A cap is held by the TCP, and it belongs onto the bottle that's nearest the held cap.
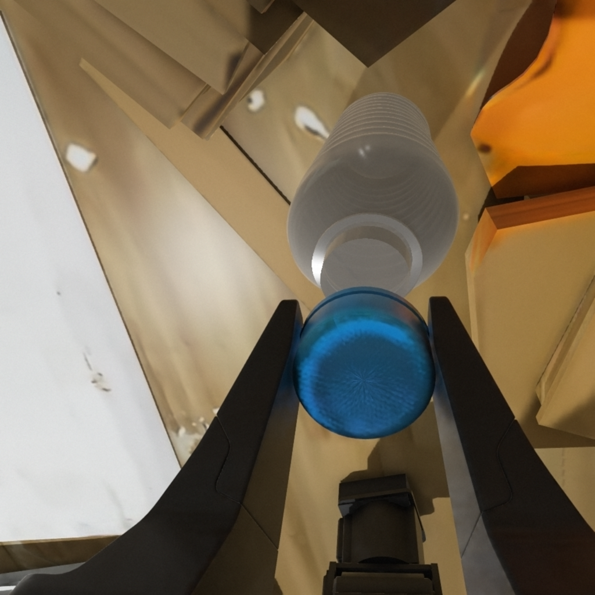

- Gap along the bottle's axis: 33.8 mm
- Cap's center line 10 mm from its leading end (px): (364, 367)
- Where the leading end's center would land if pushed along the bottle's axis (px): (365, 285)
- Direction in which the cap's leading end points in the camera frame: [0.12, -0.33, 0.94]
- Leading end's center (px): (364, 349)
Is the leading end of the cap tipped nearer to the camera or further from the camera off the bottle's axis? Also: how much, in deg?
9° further
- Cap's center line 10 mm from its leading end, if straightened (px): (364, 373)
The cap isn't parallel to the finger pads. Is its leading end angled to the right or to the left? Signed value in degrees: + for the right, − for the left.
-1
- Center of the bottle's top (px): (364, 279)
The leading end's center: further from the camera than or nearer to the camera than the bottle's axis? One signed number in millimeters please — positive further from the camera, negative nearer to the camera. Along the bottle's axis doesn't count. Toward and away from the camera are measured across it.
1.9
